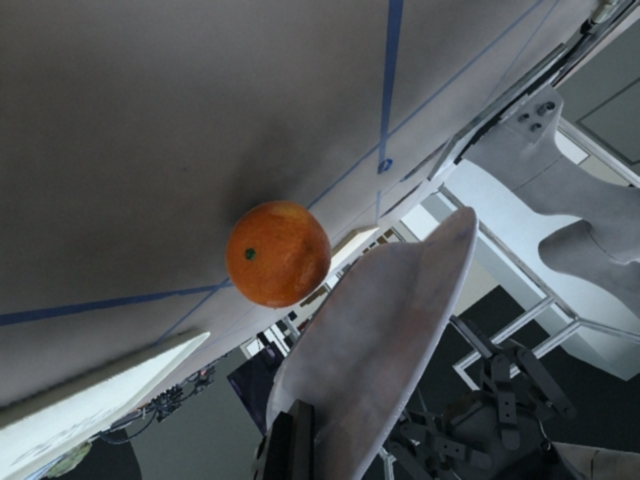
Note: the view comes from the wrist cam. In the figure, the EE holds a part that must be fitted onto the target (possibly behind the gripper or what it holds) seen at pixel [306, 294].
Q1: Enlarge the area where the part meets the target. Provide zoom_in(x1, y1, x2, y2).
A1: zoom_in(210, 230, 420, 440)
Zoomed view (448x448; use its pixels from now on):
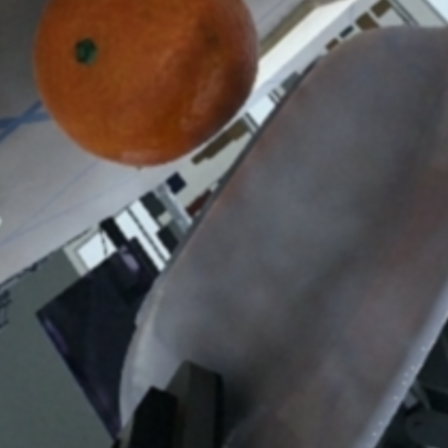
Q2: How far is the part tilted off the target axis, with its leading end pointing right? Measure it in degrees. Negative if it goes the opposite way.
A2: -15
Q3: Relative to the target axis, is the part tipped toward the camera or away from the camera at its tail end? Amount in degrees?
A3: 6 degrees toward
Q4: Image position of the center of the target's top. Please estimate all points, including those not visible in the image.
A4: (206, 138)
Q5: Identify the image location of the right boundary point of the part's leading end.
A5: (321, 60)
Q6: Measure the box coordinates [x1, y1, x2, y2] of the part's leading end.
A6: [134, 54, 322, 324]
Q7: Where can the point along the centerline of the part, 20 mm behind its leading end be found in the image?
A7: (287, 218)
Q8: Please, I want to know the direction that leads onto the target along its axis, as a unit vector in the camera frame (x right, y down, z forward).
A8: [-0.63, -0.75, 0.21]
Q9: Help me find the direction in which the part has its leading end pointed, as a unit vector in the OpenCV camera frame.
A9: [-0.81, -0.54, 0.24]
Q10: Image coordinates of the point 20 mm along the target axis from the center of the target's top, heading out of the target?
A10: (242, 185)
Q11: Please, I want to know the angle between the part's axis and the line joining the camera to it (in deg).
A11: 86
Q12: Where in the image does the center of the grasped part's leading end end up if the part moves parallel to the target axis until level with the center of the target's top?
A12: (205, 138)
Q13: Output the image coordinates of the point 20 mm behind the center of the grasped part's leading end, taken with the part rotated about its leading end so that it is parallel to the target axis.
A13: (275, 230)
